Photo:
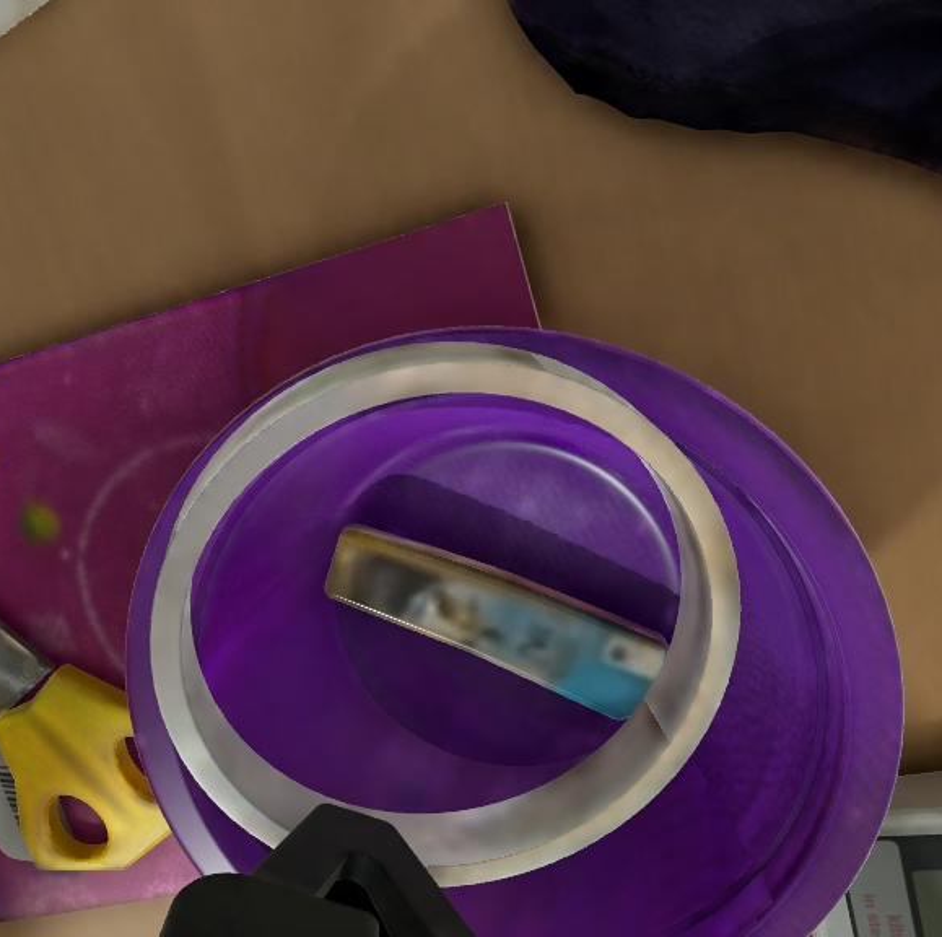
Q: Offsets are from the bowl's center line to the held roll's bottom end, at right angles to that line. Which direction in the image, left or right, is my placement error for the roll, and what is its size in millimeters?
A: Left, 13.3 mm
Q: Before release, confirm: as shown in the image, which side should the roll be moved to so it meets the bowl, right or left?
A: Right
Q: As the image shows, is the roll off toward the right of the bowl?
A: No
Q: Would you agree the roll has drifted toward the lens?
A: Yes
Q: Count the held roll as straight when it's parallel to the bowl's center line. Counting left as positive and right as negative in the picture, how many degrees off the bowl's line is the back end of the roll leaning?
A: -15°
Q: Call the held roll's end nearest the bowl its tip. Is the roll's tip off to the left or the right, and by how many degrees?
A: The left, 15°
